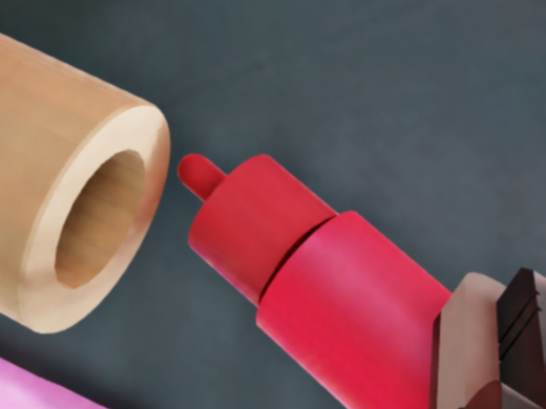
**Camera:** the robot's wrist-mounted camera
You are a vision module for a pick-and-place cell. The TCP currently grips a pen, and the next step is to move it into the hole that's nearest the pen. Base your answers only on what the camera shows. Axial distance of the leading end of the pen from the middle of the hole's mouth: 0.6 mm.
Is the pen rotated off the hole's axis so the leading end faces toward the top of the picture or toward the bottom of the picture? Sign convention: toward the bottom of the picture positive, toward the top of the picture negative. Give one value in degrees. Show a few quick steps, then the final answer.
Leading end at (182, 160)
30 mm back along its center line: (353, 310)
If it were straight, that would be at (387, 257)
The difference has a component of 62.9 px toward the bottom of the picture
At about 8.27 px/mm, that's 62.9 / 8.27 = 7.6 mm
Its rear end leans asin(7.6 / 30) = 15° that way, so its leading end points toward the top of the picture
Answer: -15

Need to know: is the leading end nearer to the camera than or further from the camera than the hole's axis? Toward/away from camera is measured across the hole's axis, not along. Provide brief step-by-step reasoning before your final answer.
Leading end at (182, 160), hole at (101, 219)
Gap along the axis ≈ 0.6 mm
Pushed straight in, it lands at (178, 158)
Its miss has a component of 41.9 px further from the camera
Scale that way ≈ 3.13 px/mm
Offset = 41.9 / 3.13 = 13.4 mm
Answer: Further
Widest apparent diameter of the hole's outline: 154 px
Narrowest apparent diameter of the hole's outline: 61 px
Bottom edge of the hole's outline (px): (66, 289)
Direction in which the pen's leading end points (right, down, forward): [-0.72, -0.57, 0.39]
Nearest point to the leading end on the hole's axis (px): (105, 221)
